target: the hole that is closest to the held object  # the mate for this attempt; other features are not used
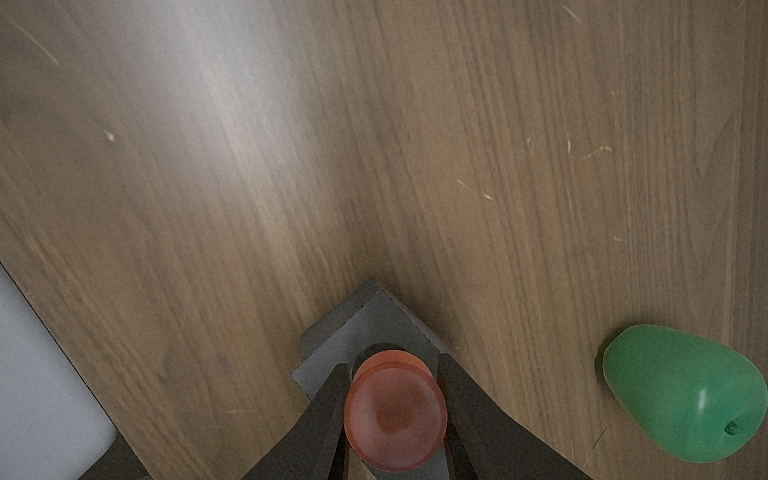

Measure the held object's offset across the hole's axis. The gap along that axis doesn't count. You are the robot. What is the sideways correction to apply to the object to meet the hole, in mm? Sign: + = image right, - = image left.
-2.6 mm

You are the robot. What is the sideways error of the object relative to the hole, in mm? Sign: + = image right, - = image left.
+2.6 mm

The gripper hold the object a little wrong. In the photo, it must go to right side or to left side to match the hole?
Left side

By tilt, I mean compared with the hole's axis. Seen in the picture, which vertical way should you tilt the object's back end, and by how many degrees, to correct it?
Up, 2°

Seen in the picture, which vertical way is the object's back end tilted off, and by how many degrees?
Down, 2°

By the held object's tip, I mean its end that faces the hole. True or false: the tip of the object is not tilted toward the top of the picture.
False
